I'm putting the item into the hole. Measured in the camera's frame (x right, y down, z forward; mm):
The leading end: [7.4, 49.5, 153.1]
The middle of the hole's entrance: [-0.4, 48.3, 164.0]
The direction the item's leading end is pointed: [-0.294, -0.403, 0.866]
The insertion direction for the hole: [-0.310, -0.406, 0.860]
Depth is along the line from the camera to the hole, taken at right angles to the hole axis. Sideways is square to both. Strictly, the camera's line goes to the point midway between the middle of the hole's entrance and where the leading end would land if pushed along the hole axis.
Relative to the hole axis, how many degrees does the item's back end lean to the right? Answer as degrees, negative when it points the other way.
-1
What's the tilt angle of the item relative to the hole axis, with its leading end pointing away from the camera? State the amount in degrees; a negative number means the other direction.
1
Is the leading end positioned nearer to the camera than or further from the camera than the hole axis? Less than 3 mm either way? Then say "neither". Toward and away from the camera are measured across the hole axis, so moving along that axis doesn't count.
neither
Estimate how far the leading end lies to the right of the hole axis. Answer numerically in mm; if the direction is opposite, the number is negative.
5
